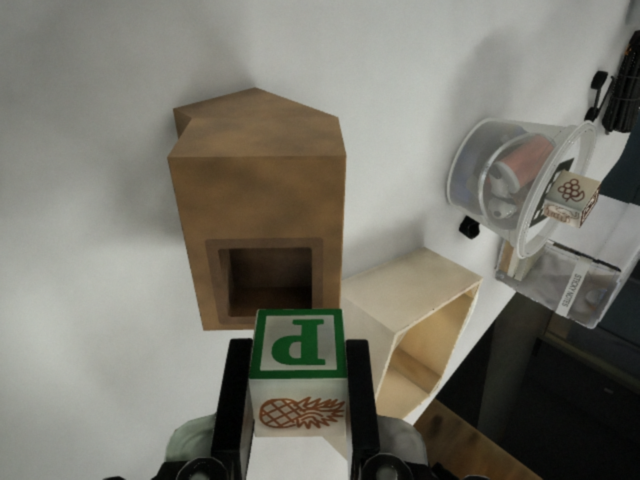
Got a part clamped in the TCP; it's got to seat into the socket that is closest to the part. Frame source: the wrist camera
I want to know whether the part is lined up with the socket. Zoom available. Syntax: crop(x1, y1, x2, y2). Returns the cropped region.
crop(120, 170, 420, 470)
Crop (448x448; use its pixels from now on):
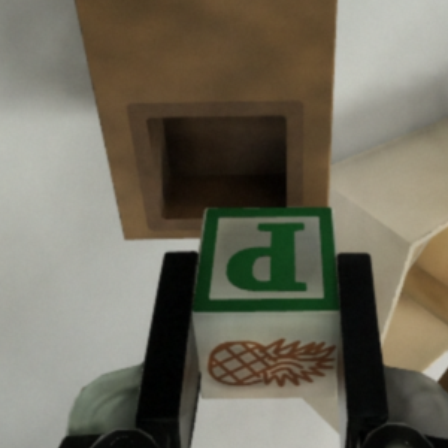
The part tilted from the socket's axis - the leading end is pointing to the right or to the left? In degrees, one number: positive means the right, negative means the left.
1
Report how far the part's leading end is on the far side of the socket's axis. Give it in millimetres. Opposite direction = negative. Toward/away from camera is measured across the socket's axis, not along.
10.2
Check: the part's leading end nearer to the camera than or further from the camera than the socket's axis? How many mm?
Further, 10.2 mm
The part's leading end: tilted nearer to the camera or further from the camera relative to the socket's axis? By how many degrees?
Nearer, 1°
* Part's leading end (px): x=270, y=250
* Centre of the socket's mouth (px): x=220, y=170
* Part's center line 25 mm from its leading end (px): x=268, y=340
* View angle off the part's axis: 47°
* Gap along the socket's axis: 16.8 mm
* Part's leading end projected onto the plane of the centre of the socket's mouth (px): x=270, y=202
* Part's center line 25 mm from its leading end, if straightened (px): x=270, y=339
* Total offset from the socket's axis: 16.7 mm
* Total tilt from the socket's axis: 1°
